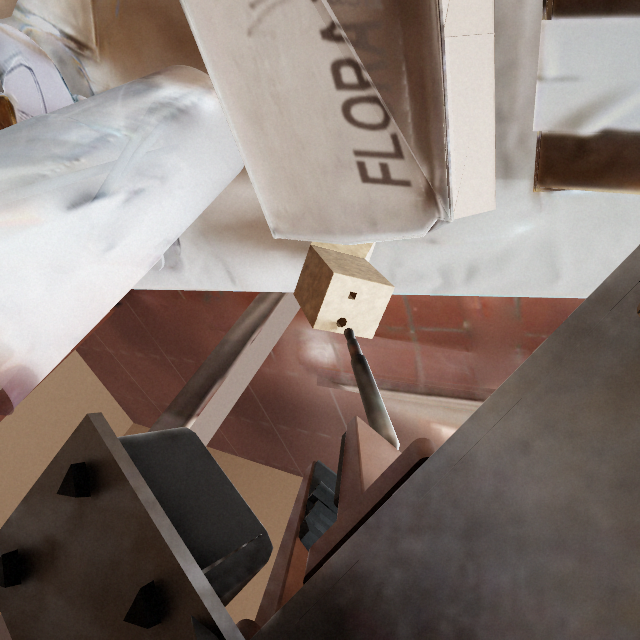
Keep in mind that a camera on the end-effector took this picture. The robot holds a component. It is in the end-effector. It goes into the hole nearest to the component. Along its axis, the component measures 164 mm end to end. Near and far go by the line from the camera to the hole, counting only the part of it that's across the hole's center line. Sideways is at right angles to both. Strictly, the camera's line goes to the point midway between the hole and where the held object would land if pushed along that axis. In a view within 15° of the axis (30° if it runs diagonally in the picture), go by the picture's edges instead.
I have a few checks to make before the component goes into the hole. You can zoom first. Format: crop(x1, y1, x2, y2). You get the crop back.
crop(300, 280, 400, 380)
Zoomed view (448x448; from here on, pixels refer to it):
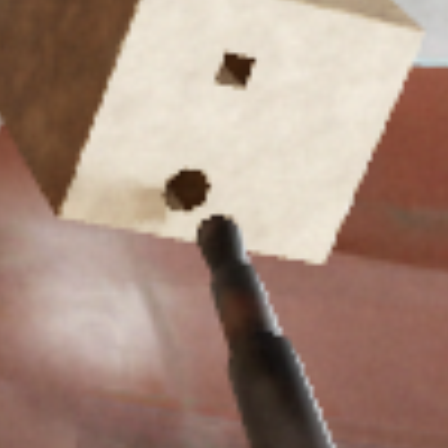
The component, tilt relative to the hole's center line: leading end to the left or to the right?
Right
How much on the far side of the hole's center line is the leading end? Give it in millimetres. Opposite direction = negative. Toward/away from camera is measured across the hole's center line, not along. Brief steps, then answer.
Leading end at (217, 233), hole at (186, 190)
Gap along the axis ≈ 10.6 mm
Pushed straight in, it lands at (193, 198)
Its miss has a component of 10.0 px further from the camera
Scale that way ≈ 5.5 px/mm
Offset = 10.0 / 5.5 = 1.8 mm
=> +1.8
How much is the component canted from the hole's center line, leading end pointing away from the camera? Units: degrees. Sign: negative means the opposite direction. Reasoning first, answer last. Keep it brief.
If it were straight, the component would be seen about 37° from end-on
It's seen about 21° from end-on
Its back end leans 37 - 21 = 16° nearer to the camera, so its leading end points further from the camera
=> +16
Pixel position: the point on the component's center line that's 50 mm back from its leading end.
(266, 374)
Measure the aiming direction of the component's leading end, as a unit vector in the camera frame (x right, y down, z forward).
[-0.05, -0.31, 0.95]
